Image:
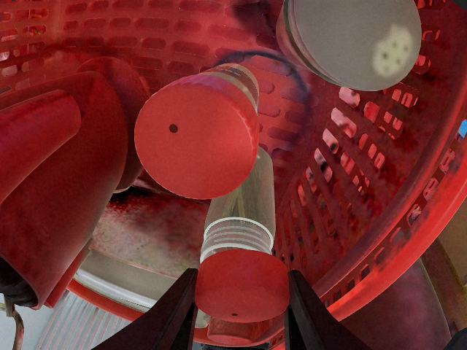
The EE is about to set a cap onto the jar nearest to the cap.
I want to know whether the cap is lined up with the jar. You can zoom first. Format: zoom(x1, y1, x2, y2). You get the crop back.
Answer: zoom(170, 180, 340, 350)
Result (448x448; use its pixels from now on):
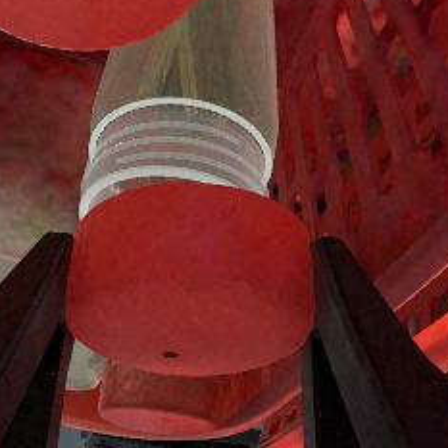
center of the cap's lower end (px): [192, 254]
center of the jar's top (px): [170, 229]
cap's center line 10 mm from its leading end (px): [189, 301]
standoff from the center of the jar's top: 3.9 mm
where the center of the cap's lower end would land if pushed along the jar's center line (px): [194, 236]
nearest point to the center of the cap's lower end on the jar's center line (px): [167, 246]
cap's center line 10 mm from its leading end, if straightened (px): [186, 302]

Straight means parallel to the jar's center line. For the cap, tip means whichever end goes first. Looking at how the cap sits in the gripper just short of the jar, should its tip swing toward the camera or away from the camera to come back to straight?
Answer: Its tip should swing 2° toward the camera.

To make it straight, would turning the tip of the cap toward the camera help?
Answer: Yes

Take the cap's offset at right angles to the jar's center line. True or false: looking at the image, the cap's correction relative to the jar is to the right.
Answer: False

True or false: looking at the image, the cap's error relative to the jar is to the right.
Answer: True

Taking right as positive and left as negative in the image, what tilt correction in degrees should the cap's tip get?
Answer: 3°
